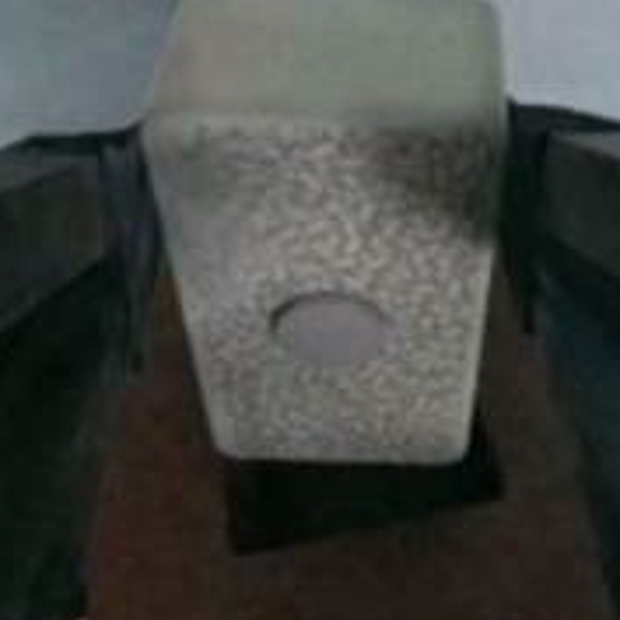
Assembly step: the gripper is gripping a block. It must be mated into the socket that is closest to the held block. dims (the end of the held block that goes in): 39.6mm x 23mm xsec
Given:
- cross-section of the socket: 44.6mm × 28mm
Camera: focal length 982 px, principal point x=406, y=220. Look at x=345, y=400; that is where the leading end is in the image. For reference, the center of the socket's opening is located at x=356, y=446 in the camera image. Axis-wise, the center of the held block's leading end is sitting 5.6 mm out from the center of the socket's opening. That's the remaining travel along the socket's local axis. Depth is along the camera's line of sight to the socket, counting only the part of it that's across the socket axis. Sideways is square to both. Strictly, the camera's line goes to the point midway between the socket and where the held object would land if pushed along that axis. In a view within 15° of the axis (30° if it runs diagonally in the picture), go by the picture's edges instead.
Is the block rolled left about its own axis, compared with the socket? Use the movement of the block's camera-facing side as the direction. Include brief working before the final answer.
Across its leading end, its midline runs from x=232, y=397 to x=458, y=404
Matched to the socket, that would run from x=231, y=417 to x=456, y=384
So it's rolled about 12° left
=> Yes

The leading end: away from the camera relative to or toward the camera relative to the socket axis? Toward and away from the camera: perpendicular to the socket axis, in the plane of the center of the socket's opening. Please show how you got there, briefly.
Leading end at x=345, y=400, socket at x=356, y=446
Gap along the axis ≈ 5.6 mm
Pushed straight in, it lands at x=351, y=415
Its miss has a component of 30.0 px away from the camera
Scale that way ≈ 5.44 px/mm
Offset = 30.0 / 5.44 = 5.5 mm
=> Away

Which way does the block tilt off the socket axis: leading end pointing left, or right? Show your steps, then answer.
Leading end at x=345, y=400
50 mm back along its center line: x=327, y=188
If it were straight, that would be at x=275, y=216
The difference has a component of 58.8 px right
At about 8.05 px/mm, that's 58.8 / 8.05 = 7.3 mm
Its rear end leans asin(7.3 / 50) = 8° that way, so its leading end points left
=> Left

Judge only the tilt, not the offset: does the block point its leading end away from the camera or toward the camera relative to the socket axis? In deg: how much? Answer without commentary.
2° toward

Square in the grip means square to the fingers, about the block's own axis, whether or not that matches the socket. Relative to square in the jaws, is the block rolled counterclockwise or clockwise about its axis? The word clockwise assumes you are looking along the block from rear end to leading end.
Clockwise

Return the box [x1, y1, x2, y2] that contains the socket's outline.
[219, 345, 508, 559]

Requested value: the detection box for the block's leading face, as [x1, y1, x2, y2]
[221, 339, 458, 468]
